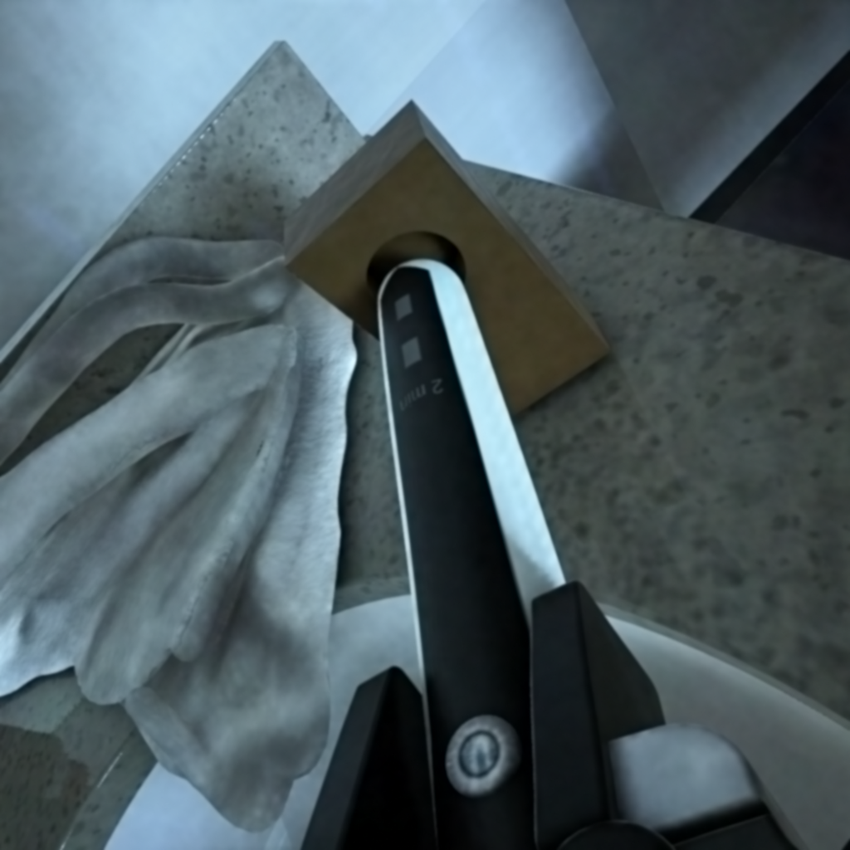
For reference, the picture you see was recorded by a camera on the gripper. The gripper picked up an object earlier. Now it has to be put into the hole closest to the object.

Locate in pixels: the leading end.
(420, 295)
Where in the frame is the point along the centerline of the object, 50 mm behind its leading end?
(446, 413)
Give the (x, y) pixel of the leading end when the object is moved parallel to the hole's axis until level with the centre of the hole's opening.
(417, 281)
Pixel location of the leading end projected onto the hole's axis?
(420, 290)
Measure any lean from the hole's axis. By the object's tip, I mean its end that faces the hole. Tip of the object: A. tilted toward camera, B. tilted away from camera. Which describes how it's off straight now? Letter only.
B
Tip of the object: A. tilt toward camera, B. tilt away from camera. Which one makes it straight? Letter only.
A
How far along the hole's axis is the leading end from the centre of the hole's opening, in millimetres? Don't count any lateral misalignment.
6.9 mm
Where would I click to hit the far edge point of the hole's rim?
(426, 316)
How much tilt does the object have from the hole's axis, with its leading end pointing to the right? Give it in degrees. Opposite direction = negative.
1
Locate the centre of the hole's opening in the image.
(416, 276)
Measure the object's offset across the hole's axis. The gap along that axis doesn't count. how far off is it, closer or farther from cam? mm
farther, 1.6 mm
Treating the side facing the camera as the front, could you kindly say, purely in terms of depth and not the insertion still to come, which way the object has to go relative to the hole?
Toward the front
